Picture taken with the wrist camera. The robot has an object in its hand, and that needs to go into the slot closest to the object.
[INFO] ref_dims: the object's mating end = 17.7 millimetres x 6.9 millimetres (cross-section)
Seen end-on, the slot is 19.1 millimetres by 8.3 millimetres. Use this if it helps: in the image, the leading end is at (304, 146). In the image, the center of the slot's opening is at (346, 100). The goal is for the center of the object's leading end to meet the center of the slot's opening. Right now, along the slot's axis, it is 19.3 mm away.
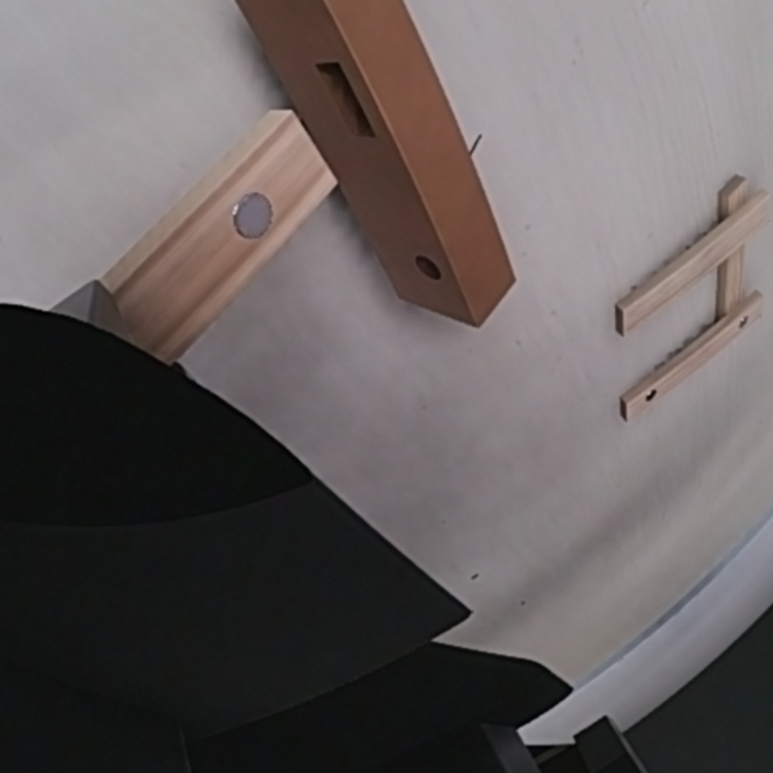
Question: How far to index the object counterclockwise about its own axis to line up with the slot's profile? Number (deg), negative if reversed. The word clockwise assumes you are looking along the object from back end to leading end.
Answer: 1

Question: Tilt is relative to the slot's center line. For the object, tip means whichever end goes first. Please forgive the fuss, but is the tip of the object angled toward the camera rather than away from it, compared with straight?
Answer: No

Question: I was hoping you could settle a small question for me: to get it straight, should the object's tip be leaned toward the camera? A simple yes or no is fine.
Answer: Yes

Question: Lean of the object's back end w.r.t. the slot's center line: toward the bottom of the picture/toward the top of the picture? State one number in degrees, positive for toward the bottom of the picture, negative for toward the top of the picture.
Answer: 5

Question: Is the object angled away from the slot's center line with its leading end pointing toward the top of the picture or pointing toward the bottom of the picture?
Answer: Up

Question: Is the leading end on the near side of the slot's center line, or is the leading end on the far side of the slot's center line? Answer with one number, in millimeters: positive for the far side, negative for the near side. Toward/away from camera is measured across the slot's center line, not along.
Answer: -9.8

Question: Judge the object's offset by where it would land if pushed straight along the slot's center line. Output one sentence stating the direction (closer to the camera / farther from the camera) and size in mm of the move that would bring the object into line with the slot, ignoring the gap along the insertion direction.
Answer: Move it 9.8 mm farther from the camera.
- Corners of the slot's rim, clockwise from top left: (314, 63), (338, 62), (376, 137), (352, 135)
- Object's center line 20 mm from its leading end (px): (234, 221)
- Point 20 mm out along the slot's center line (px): (281, 156)
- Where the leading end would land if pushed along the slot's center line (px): (369, 89)
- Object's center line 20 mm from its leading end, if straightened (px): (226, 214)
